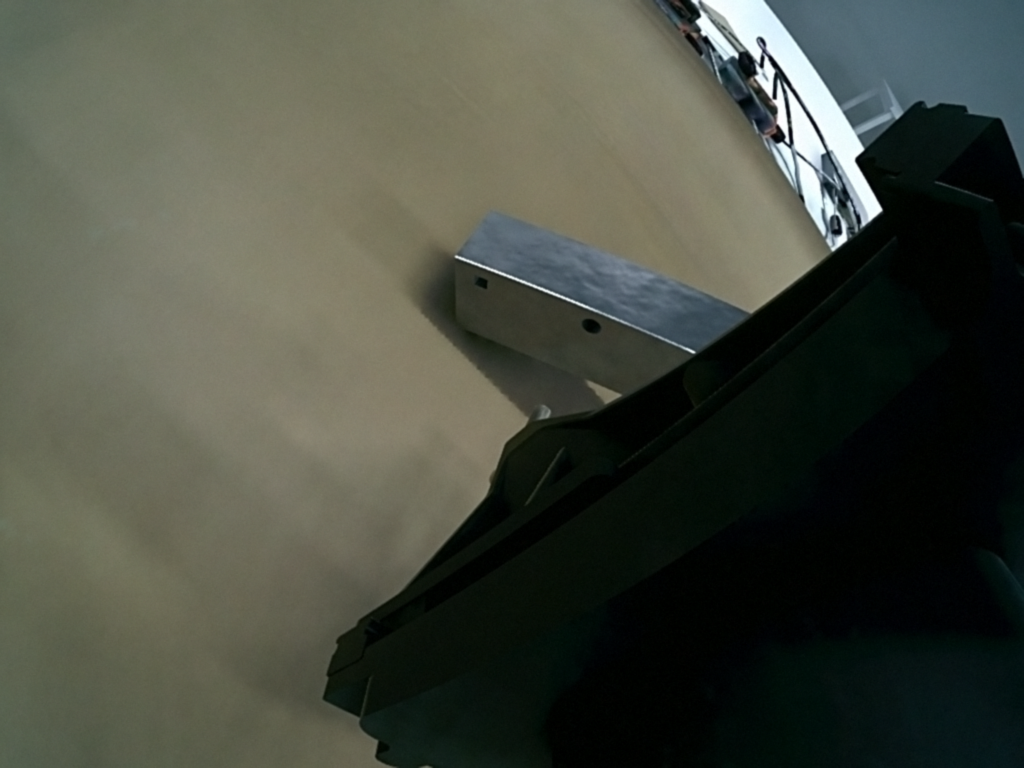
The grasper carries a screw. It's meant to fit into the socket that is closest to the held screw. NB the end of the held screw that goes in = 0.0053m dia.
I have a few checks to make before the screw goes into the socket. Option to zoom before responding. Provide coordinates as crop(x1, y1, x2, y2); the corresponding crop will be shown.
crop(470, 280, 620, 430)
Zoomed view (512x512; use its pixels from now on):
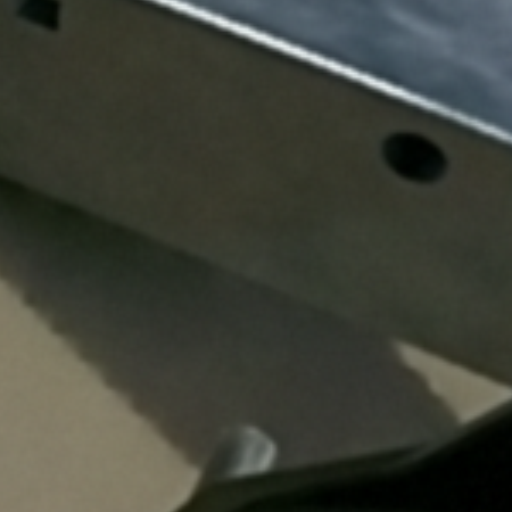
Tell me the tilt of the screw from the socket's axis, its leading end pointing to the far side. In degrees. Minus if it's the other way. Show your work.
If it were straight, the screw would be seen about 61° from end-on
It's seen about 61° from end-on
Its back end leans 61 - 61 = 0°
Answer: 0
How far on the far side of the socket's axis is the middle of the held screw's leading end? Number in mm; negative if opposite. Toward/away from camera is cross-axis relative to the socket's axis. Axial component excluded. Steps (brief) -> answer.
Leading end at [252, 439], socket at [414, 158]
Gap along the axis ≈ 31.8 mm
Pushed straight in, it lands at [376, 181]
Its miss has a component of 37.4 px to the far side
Scale that way ≈ 6.47 px/mm
Offset = 37.4 / 6.47 = 5.8 mm
Answer: 5.8
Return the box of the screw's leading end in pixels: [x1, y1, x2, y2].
[225, 420, 280, 458]
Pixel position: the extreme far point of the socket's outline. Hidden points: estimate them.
[404, 178]
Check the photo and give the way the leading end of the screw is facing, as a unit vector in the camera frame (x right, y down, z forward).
[0.43, -0.75, 0.50]
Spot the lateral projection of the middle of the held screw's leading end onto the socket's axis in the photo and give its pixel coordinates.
[291, 422]
